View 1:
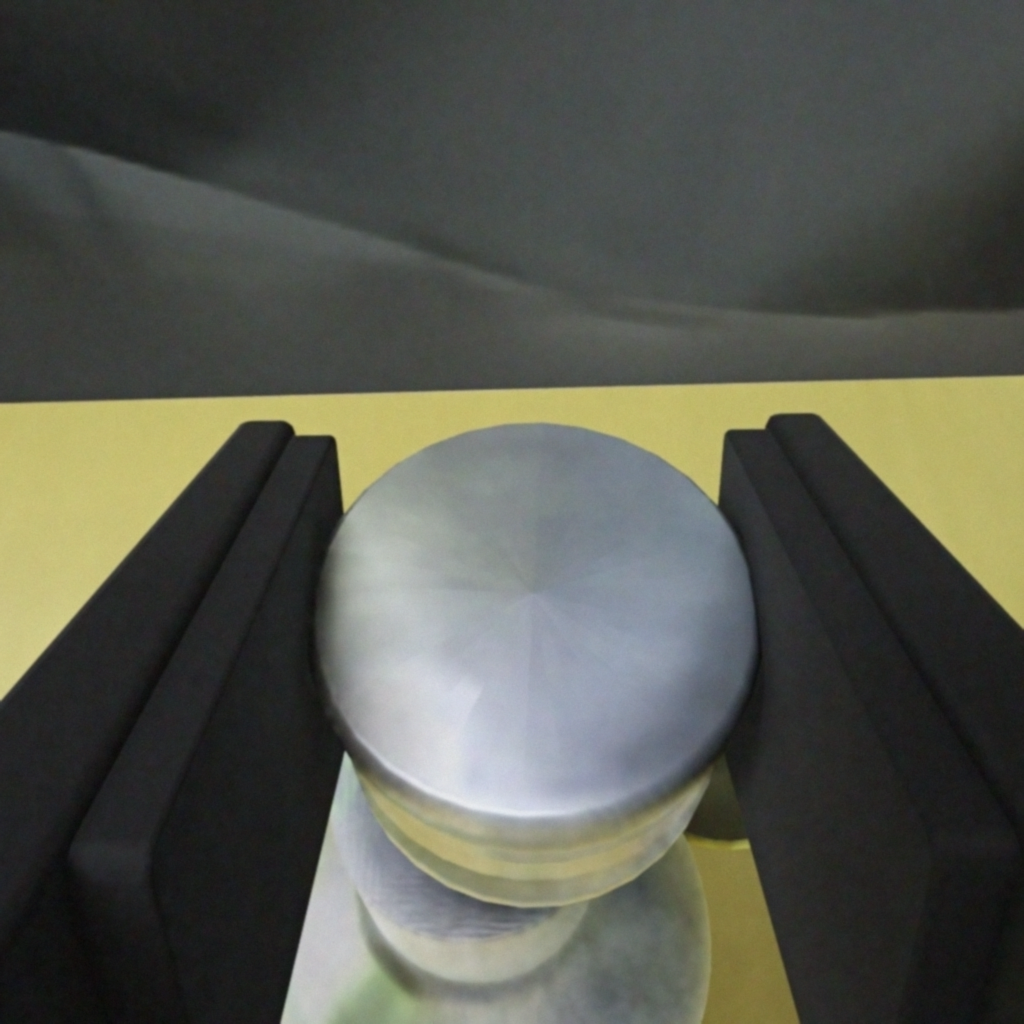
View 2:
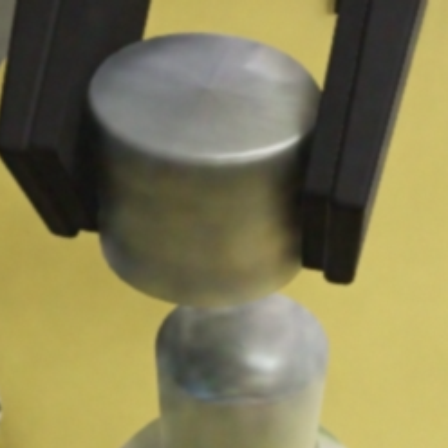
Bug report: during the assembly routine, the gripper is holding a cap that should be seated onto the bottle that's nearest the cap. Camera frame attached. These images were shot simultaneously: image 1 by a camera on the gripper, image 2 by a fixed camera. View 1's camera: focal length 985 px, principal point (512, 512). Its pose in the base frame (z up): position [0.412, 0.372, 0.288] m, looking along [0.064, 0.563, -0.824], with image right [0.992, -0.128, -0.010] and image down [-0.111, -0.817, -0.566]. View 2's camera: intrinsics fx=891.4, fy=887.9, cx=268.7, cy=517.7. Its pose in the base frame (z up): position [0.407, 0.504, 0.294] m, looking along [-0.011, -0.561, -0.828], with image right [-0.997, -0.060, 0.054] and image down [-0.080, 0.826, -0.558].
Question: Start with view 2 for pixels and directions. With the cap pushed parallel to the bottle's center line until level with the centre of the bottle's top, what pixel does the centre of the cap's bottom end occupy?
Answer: (206, 337)

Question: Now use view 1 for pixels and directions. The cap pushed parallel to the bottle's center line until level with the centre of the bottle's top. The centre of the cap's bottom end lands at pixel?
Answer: (531, 795)

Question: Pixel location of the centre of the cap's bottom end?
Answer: (532, 722)

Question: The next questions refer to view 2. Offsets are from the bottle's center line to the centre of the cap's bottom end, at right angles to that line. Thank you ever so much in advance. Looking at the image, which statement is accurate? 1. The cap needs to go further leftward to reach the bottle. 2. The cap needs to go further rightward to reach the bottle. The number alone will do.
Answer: 2

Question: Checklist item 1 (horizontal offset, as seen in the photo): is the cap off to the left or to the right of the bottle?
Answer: Left

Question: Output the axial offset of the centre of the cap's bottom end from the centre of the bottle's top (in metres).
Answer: 0.0180

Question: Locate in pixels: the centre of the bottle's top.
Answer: (242, 346)

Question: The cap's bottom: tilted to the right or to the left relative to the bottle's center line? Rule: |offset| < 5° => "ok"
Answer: ok

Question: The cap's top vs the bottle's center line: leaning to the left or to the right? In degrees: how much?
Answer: 0.6° right

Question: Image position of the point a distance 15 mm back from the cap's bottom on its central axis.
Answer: (206, 145)

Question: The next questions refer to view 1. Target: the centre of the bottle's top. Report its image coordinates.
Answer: (470, 791)

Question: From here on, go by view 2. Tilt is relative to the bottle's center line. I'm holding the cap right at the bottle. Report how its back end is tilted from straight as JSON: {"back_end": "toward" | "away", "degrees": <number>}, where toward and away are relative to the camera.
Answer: {"back_end": "away", "degrees": 1.7}

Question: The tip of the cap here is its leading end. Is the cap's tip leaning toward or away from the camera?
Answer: It's leaning toward the camera.

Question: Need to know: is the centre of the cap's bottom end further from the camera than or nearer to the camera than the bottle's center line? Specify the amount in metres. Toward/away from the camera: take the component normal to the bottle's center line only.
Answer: 0.0015 m further

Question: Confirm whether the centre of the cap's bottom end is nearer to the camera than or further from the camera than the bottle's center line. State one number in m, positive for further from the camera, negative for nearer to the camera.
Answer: 0.0015

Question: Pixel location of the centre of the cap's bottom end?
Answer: (205, 244)

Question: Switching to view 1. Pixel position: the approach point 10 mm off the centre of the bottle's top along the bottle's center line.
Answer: (465, 754)

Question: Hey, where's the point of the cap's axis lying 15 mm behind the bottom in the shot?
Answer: (533, 643)

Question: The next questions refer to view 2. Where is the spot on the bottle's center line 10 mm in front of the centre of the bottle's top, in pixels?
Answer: (244, 297)
